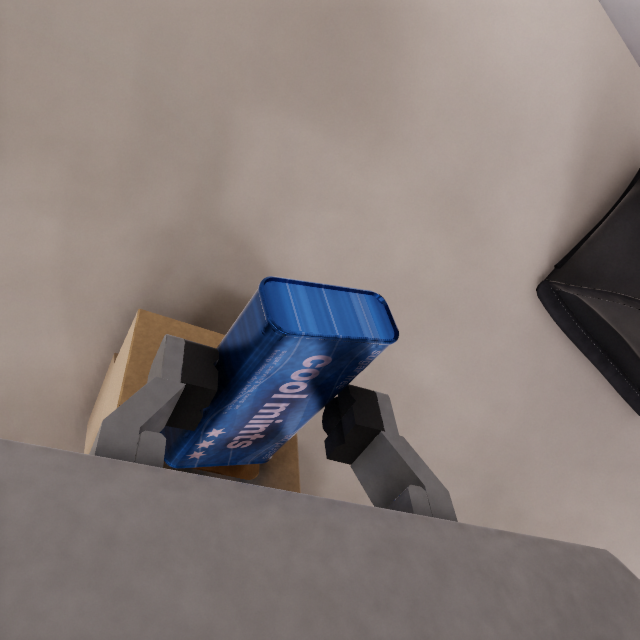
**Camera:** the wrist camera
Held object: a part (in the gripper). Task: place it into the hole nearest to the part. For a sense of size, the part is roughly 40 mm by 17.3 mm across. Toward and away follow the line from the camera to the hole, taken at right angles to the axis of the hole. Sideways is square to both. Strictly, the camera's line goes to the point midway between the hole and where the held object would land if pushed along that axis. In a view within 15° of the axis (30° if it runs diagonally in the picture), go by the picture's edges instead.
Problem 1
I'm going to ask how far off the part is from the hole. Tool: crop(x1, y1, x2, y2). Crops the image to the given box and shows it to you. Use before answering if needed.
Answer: crop(110, 180, 470, 540)
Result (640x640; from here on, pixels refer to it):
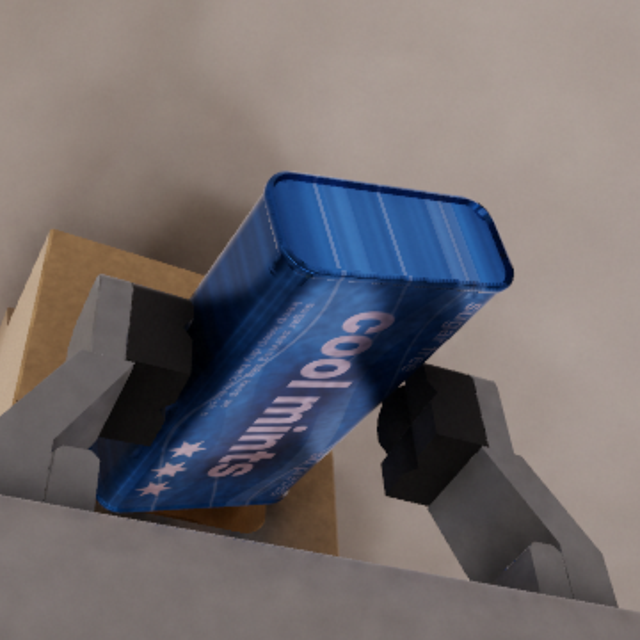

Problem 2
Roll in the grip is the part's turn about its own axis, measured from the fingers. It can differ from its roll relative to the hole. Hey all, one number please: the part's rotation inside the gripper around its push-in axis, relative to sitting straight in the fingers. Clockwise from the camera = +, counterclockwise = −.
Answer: -15°

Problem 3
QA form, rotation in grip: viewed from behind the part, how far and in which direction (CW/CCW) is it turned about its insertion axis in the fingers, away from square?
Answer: 15° CCW

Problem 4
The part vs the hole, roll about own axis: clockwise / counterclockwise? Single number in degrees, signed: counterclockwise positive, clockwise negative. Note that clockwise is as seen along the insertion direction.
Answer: 16

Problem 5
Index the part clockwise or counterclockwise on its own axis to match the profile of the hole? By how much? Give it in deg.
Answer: 16 degrees clockwise

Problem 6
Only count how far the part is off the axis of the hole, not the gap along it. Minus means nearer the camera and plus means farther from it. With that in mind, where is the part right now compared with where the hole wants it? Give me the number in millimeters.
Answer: +2.7 mm

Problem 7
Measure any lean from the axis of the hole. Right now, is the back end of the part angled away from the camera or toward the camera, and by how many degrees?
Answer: Toward the camera, 6 degrees

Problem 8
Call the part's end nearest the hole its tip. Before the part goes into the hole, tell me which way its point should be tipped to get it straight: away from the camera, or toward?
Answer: Toward
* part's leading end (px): (190, 467)
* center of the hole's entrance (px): (167, 474)
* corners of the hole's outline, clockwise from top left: (68, 410), (265, 458), (265, 537), (54, 493)
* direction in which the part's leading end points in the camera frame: [-0.50, 0.57, 0.65]
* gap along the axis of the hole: 2.3 mm
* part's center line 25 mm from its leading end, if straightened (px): (243, 392)
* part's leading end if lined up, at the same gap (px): (172, 468)
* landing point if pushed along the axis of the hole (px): (186, 473)
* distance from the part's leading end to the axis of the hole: 3.9 mm
